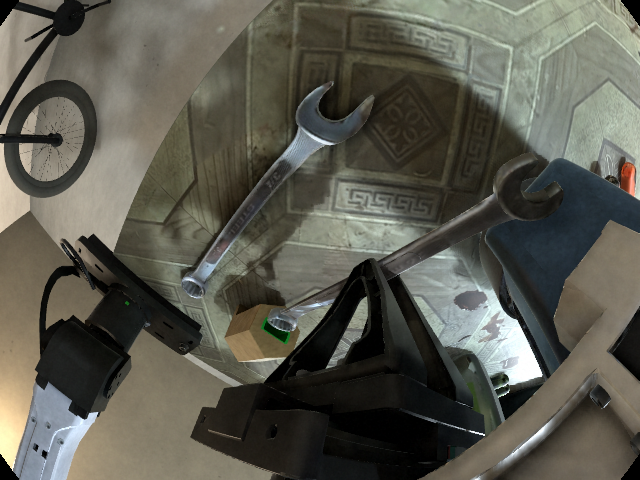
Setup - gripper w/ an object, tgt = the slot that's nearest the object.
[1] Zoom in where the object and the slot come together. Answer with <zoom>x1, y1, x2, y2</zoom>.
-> <zoom>220, 200, 380, 360</zoom>
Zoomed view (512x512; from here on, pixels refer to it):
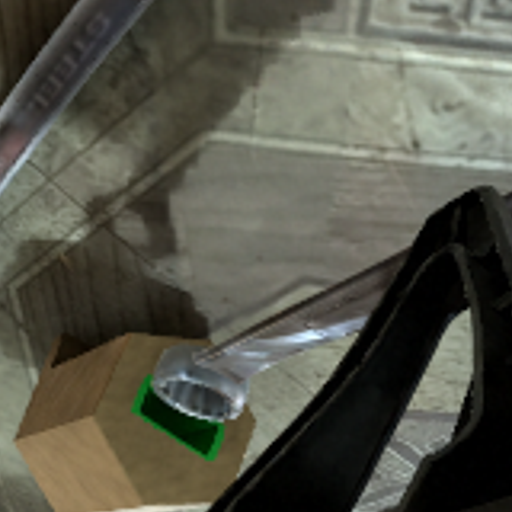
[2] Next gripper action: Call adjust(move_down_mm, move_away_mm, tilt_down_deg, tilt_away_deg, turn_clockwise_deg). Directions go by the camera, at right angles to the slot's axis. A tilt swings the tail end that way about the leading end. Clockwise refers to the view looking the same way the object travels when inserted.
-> adjust(7.0, 6.1, 2, 3, 4)
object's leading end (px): (177, 392)
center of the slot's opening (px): (180, 419)
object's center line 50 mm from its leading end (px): (294, 343)
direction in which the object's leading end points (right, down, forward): [-0.63, 0.44, 0.64]
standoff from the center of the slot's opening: 11.0 mm
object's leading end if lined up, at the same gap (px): (203, 412)
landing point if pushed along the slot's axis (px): (154, 400)
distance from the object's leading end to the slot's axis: 9.2 mm
